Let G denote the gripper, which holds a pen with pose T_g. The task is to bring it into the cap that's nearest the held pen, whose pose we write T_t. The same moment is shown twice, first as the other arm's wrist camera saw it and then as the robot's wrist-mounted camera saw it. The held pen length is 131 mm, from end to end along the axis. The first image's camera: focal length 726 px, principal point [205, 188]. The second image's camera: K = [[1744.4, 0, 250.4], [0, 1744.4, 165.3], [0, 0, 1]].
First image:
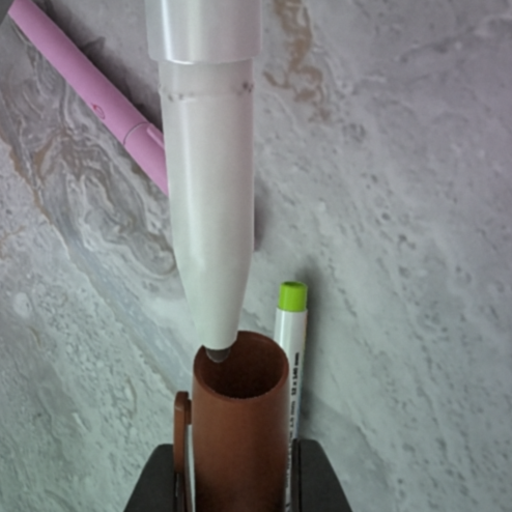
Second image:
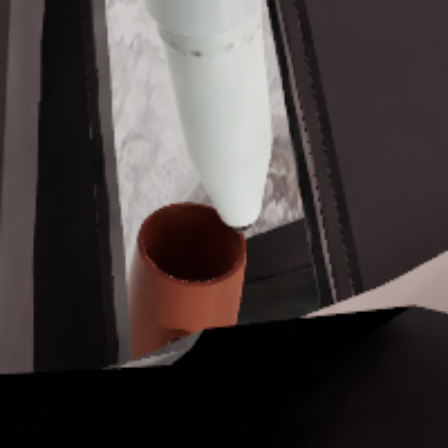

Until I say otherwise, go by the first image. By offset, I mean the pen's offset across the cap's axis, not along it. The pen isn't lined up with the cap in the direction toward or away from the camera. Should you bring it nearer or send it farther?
Farther

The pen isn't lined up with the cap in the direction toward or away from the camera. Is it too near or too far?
Too near

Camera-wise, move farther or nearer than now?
Farther

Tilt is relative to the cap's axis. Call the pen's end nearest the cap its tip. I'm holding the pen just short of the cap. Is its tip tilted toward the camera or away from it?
Toward the camera.

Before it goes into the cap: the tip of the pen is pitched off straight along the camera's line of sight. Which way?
Toward the lens

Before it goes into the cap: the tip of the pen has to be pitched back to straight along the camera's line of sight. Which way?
Away from the lens

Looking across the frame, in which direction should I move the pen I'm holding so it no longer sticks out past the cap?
To the right.

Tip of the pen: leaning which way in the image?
Right

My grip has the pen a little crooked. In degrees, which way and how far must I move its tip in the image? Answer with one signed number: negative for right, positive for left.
1.6°

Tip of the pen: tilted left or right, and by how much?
Right by 1.6°
